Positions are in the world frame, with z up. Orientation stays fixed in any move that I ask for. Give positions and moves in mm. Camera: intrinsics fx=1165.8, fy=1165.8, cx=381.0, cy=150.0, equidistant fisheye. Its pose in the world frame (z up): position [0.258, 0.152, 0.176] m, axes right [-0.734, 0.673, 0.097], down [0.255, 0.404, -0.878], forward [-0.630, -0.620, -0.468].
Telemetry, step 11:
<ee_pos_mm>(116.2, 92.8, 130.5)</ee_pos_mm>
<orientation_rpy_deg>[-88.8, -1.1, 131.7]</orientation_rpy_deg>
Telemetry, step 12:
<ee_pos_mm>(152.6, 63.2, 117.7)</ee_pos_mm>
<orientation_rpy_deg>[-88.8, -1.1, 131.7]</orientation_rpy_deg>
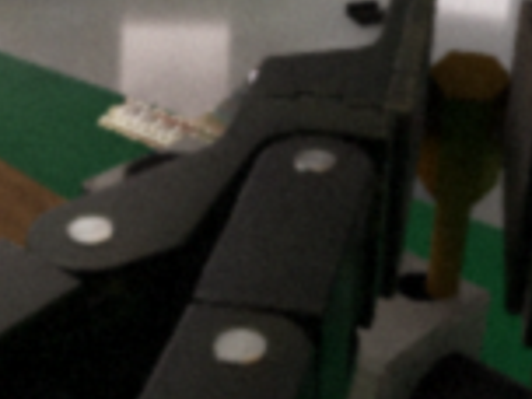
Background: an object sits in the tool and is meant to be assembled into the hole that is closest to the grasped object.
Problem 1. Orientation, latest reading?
[-88.8, -1.1, 131.7]
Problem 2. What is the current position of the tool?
(152.6, 63.2, 117.7)
